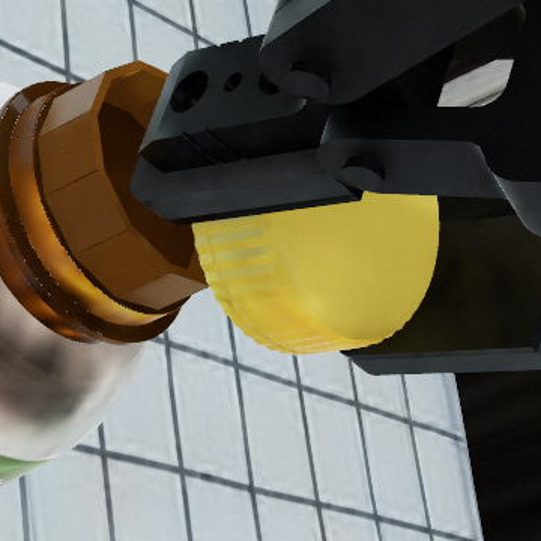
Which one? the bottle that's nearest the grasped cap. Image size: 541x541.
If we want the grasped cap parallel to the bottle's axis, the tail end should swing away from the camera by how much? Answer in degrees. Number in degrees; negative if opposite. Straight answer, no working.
13

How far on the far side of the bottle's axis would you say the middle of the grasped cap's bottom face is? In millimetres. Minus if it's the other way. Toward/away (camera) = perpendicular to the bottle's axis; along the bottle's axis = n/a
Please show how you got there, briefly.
Leading end at [288, 218], bottle at [175, 171]
Gap along the axis ≈ 6.7 mm
Pushed straight on, it lands at [253, 234]
Its miss has a component of 43.1 px away from the camera
Scale that way ≈ 3.74 px/mm
Offset = 43.1 / 3.74 = 11.5 mm
Final answer: 11.5

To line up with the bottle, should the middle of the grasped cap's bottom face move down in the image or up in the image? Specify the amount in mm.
13.0 mm up
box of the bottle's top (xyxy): [90, 60, 251, 284]
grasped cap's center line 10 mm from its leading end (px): [340, 211]
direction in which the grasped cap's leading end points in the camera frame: [-0.76, 0.10, 0.64]
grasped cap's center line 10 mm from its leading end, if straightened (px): [343, 193]
